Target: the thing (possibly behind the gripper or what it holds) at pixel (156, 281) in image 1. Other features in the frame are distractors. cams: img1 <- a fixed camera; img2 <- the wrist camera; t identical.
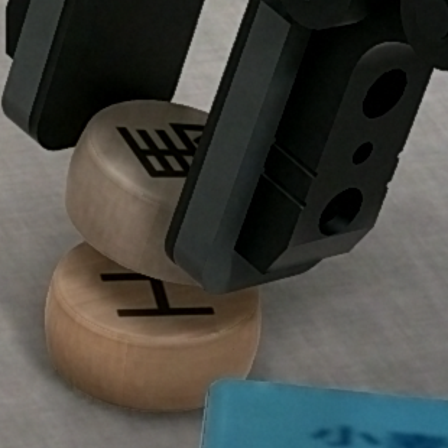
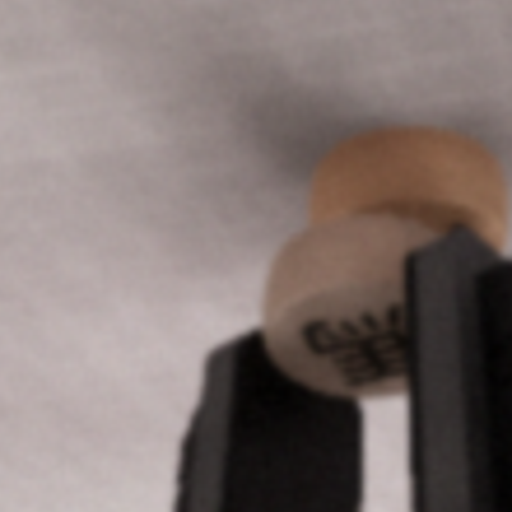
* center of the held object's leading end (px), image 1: x=161, y=228
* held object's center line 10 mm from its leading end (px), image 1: x=186, y=158
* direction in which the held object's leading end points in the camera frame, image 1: [-0.27, 0.83, 0.49]
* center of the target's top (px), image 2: x=410, y=247
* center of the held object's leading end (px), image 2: x=369, y=276
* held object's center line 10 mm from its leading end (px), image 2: x=369, y=343
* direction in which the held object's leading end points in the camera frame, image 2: [-0.05, -0.79, 0.61]
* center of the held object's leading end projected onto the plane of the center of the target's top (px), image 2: x=368, y=245
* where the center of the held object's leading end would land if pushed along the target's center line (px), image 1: x=158, y=257

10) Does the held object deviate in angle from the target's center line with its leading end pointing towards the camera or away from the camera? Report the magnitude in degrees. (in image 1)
2° towards

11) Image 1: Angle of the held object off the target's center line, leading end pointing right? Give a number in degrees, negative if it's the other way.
-12

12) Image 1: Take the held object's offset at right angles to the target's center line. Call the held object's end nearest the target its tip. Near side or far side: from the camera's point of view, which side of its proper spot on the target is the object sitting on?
Far side

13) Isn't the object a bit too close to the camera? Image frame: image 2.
Yes

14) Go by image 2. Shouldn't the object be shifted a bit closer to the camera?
No
